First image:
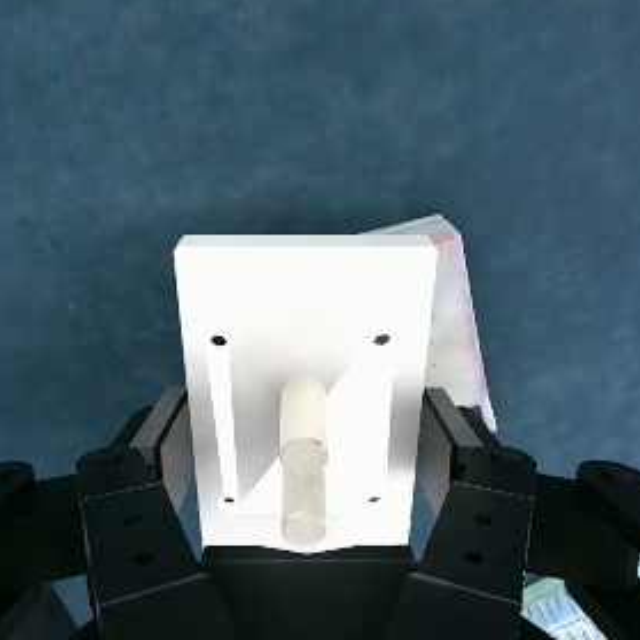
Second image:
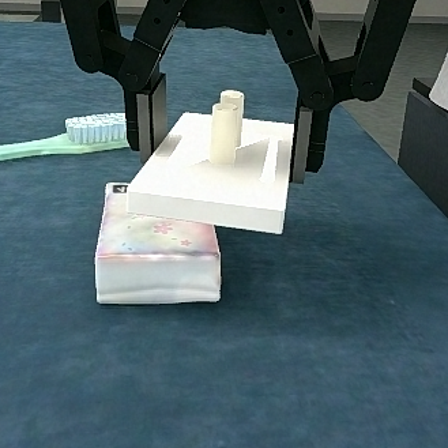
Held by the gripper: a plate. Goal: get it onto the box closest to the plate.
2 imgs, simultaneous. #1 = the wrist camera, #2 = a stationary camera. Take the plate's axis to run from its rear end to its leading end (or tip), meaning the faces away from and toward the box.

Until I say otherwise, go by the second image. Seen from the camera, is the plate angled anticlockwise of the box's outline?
No

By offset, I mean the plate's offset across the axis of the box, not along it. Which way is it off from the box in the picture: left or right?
Right

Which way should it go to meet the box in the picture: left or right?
Left

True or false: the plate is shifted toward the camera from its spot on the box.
True
